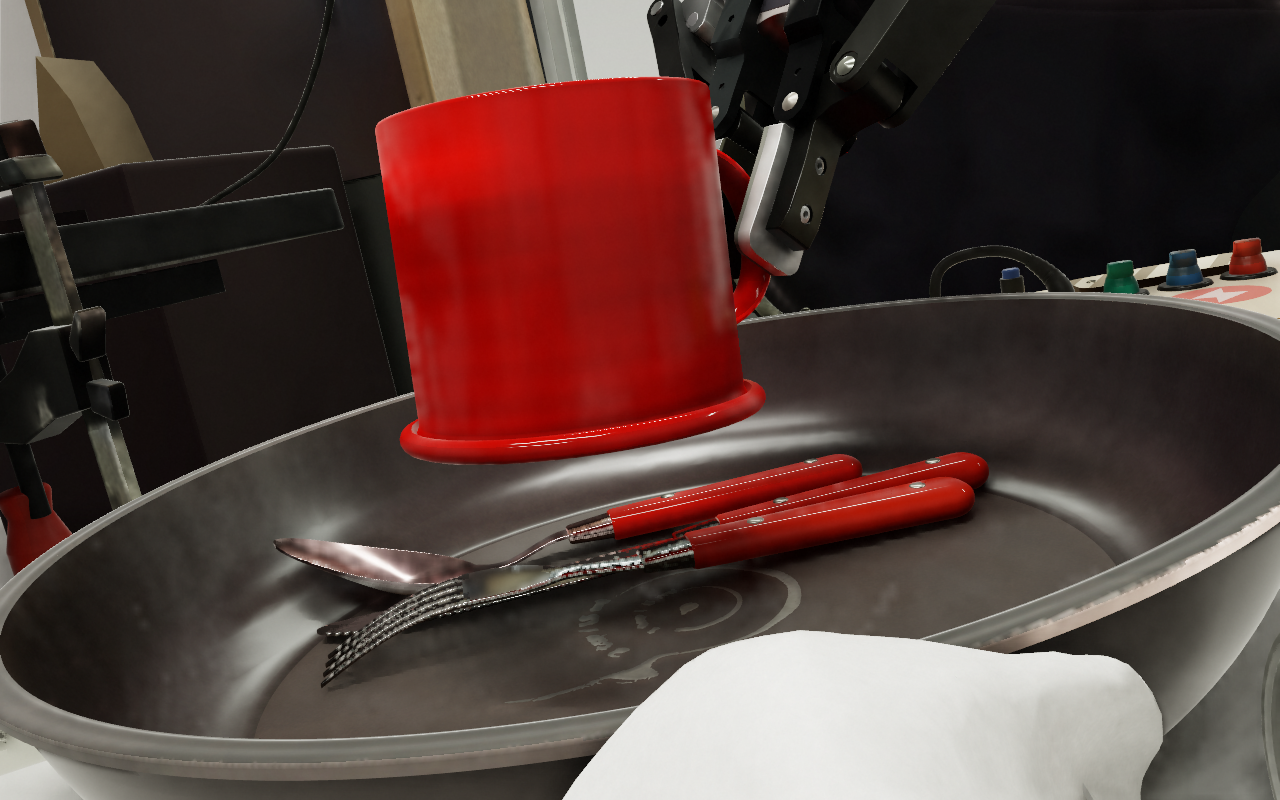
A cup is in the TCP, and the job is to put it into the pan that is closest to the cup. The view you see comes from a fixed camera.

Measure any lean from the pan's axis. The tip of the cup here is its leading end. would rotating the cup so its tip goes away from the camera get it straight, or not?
yes

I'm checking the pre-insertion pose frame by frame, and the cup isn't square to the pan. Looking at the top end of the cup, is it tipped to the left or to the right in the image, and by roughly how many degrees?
To the right, about 3.9°

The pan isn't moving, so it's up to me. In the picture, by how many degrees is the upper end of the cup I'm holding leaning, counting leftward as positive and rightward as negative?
-3.9°

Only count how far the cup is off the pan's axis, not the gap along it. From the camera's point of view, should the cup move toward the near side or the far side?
Toward the far side.

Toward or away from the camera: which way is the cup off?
Toward the camera
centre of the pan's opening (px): (638,431)
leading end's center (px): (586,426)
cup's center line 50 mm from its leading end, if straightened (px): (545,231)
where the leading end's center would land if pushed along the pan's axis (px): (590,446)
